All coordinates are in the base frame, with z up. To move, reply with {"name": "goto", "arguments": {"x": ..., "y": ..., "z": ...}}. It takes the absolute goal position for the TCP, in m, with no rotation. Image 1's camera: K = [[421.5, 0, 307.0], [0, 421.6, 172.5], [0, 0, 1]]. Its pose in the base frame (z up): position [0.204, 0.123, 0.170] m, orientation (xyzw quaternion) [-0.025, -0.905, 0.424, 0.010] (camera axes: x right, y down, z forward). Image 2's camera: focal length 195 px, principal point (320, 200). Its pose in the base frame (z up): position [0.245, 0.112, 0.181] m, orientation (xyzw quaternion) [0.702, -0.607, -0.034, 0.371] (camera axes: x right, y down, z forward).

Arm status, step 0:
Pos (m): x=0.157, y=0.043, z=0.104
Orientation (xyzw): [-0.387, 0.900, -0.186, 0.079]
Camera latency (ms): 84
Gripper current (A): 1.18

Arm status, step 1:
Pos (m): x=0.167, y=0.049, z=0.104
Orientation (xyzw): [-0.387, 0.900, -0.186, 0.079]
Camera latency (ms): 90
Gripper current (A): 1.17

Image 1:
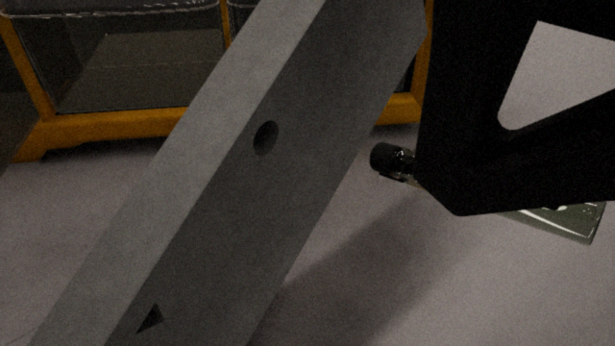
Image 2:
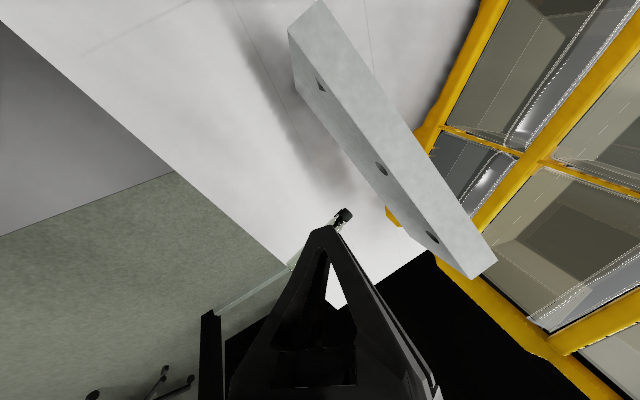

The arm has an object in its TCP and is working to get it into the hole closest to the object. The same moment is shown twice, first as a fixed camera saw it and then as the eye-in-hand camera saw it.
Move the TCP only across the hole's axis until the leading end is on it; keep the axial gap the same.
{"name": "goto", "arguments": {"x": 0.172, "y": 0.055, "z": 0.100}}
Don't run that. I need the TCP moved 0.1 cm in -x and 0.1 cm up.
{"name": "goto", "arguments": {"x": 0.166, "y": 0.049, "z": 0.105}}
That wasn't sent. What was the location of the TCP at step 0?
x=0.157, y=0.043, z=0.104
